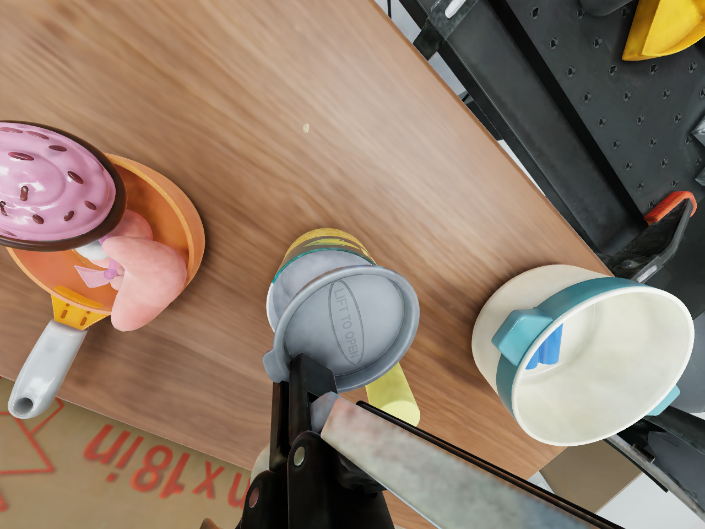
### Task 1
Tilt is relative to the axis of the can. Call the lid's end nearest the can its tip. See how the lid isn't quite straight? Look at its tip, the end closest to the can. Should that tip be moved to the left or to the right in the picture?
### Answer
Right
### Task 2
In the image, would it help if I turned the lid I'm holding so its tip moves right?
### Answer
Yes
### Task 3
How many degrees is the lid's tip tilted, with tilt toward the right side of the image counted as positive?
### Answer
-12°
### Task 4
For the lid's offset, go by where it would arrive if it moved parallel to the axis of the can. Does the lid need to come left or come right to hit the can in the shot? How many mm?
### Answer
Left, 7 mm
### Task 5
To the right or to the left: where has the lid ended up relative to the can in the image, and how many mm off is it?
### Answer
To the right, 7 mm
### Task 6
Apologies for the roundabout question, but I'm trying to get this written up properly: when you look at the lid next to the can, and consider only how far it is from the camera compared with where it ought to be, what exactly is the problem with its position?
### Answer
It's too far from the camera
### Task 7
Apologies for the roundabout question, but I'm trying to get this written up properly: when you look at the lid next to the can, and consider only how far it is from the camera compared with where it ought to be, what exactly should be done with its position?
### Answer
Move it closer to the camera
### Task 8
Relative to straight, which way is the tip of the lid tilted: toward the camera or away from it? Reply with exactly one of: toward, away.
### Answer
toward
